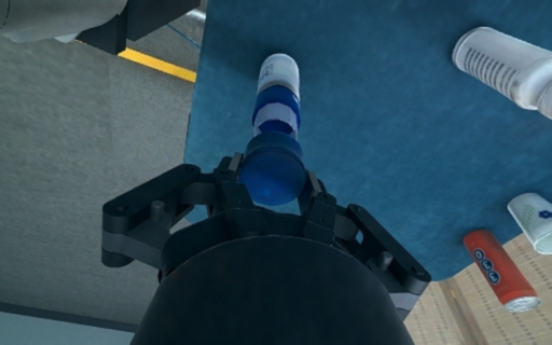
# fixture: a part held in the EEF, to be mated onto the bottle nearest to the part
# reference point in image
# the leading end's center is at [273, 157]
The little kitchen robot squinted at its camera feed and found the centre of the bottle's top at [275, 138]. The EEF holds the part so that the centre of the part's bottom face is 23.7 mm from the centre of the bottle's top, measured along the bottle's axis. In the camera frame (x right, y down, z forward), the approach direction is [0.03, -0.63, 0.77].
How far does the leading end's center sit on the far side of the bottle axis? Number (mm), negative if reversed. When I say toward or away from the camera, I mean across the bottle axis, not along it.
+3

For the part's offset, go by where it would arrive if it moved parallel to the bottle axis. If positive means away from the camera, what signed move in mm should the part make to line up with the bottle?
-3 mm

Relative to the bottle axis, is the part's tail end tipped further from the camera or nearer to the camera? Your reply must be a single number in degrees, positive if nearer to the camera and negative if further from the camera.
+6

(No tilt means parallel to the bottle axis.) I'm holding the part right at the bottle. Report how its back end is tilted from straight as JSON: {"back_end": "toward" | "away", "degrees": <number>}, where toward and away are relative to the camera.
{"back_end": "toward", "degrees": 6}

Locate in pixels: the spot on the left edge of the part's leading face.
[244, 155]

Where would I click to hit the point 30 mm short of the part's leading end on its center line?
[272, 178]

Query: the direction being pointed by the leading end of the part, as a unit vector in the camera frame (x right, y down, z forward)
[0.03, -0.54, 0.84]

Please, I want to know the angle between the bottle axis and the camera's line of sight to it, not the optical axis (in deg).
32°

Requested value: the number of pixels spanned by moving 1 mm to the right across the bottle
1.2

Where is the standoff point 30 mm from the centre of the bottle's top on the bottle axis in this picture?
[273, 159]

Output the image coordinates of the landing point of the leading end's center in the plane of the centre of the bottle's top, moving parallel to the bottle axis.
[274, 141]
